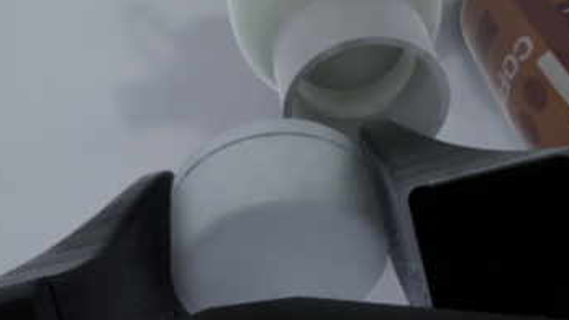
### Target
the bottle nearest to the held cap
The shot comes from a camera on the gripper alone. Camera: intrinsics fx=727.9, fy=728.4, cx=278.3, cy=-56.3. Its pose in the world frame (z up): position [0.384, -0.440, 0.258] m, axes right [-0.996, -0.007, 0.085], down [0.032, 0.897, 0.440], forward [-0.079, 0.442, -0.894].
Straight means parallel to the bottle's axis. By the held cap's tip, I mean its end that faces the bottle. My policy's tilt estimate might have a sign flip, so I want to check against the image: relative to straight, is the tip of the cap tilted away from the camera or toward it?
The tip is tilted toward the camera.
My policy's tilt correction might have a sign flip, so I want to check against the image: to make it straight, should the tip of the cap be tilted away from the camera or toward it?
The tip should be tilted away from the camera.
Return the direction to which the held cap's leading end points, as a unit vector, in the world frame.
[0.03, -0.06, -1.00]
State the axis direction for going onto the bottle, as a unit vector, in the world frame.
[0.00, 0.00, -1.00]
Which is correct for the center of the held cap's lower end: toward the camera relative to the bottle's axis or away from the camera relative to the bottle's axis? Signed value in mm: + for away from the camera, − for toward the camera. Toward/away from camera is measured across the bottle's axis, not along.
+10.4
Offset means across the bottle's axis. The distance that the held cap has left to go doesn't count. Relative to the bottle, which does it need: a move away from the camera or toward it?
toward
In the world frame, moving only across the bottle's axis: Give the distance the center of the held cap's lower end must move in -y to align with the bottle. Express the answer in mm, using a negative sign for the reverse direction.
+14.1
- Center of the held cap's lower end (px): x=271, y=193
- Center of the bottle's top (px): x=367, y=108
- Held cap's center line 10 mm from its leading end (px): x=277, y=237
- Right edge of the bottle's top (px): x=451, y=91
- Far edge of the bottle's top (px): x=376, y=171
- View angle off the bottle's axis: 40.5°
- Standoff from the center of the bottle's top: 7.0 mm
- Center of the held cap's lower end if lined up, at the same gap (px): x=374, y=131
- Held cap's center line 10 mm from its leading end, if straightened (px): x=276, y=234
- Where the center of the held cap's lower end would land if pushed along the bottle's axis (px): x=269, y=168
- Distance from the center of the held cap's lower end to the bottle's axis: 23.8 mm
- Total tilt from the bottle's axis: 3.7°
